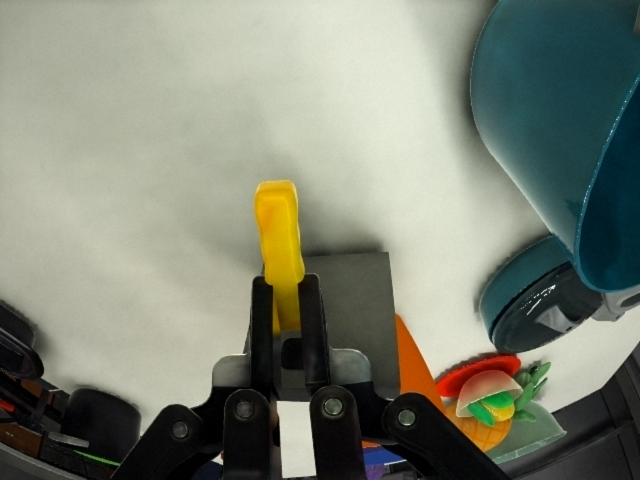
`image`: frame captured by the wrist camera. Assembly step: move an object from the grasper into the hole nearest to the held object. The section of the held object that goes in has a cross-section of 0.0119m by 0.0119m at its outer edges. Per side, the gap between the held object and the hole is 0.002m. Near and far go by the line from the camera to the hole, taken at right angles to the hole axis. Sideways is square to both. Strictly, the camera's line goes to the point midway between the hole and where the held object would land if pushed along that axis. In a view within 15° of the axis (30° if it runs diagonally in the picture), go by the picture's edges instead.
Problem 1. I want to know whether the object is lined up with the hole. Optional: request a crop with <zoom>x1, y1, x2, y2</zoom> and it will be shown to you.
<zoom>190, 210, 390, 410</zoom>
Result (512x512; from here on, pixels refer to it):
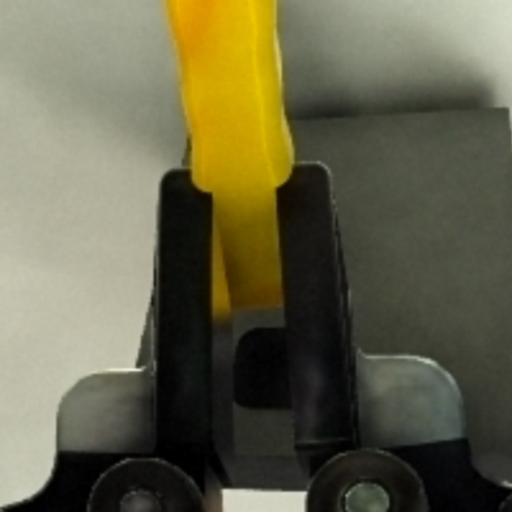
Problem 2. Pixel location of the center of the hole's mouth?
[278, 367]
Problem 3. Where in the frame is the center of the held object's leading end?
[260, 288]
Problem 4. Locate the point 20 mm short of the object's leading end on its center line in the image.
[245, 177]
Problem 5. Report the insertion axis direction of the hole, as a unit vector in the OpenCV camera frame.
[0.15, 0.73, 0.67]
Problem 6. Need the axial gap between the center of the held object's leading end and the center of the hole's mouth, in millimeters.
25.1
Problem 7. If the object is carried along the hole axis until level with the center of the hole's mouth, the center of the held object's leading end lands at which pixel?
[292, 368]
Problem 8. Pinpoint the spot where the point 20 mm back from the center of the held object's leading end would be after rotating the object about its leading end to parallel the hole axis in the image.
[226, 202]
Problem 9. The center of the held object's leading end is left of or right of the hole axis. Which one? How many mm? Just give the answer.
2.1 mm right
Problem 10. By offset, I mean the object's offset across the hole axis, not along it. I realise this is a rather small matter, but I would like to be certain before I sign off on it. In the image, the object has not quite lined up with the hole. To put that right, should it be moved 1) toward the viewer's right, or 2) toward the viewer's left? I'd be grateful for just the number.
2
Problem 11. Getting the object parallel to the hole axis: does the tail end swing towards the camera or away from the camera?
Towards
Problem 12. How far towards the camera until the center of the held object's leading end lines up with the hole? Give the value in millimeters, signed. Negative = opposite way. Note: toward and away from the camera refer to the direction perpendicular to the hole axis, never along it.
-1.2
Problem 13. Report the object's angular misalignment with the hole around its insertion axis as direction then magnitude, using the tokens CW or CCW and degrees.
CCW 8
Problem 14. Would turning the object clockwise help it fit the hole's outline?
Yes.
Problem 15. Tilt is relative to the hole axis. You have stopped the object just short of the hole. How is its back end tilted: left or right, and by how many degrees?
Right, 10°
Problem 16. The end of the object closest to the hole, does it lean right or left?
It leans left.
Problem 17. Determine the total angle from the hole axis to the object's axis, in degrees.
14
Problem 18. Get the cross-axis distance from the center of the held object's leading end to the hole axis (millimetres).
2.4
